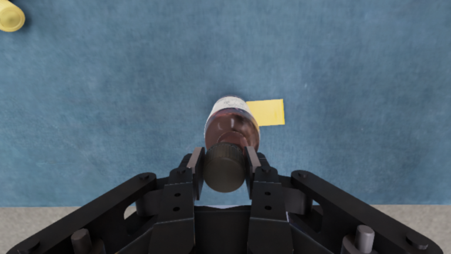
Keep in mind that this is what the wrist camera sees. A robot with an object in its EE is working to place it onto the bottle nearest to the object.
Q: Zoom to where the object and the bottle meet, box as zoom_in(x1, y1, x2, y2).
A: zoom_in(190, 110, 290, 210)
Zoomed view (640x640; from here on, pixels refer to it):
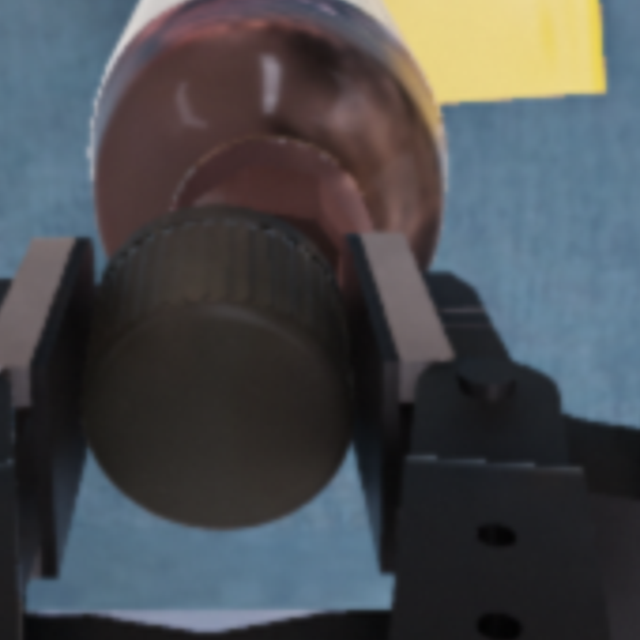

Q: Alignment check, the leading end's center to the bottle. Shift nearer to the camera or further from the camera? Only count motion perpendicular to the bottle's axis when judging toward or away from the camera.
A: further

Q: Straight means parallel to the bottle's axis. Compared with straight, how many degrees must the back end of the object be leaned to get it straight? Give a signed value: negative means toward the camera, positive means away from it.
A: -11°

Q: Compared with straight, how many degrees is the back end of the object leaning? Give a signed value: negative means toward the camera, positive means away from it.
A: +11°

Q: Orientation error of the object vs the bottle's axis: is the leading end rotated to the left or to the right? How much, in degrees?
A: 0 degrees
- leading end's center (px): (220, 318)
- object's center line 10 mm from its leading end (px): (219, 370)
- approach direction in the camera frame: [0.01, -0.25, 0.97]
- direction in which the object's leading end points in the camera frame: [0.01, -0.42, 0.91]
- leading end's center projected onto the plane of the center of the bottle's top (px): (222, 260)
